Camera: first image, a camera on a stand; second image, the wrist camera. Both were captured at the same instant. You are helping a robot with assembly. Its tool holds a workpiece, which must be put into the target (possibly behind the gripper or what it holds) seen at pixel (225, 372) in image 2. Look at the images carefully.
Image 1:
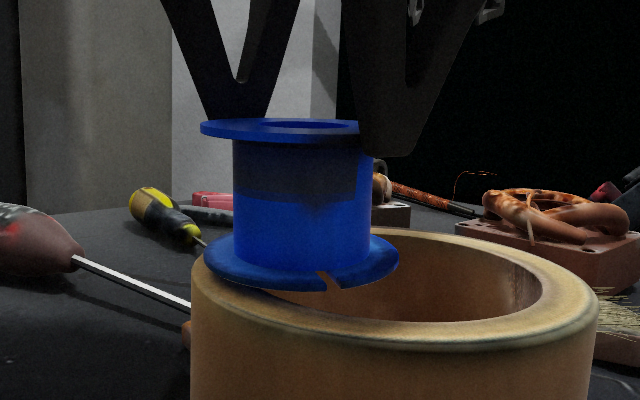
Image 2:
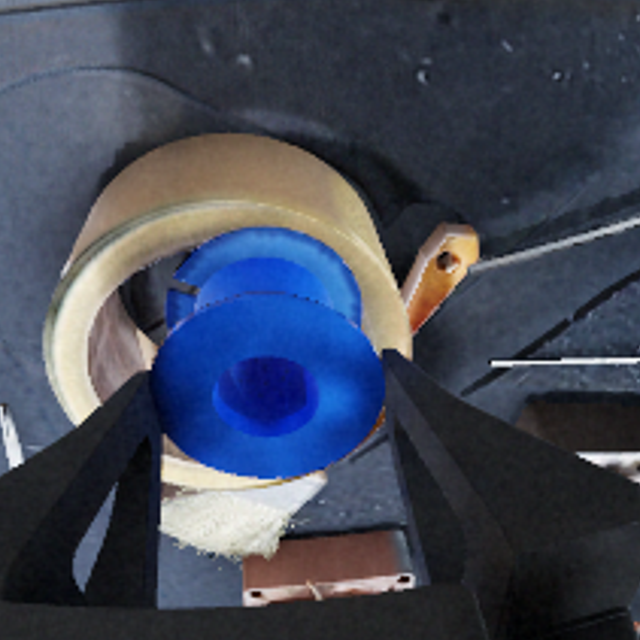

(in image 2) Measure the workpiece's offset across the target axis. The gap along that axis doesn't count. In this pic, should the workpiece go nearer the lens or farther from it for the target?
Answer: Farther
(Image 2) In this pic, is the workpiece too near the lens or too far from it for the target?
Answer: Too near
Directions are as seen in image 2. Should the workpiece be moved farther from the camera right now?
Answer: Yes
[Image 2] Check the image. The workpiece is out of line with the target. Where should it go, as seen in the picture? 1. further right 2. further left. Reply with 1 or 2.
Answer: 2
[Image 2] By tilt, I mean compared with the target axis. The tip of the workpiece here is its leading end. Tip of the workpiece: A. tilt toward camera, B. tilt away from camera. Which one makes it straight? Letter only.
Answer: A
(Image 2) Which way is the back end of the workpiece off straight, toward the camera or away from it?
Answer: Toward the camera, by 2.6°.
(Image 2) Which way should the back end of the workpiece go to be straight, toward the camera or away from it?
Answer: Away from the camera, by 2.6°.
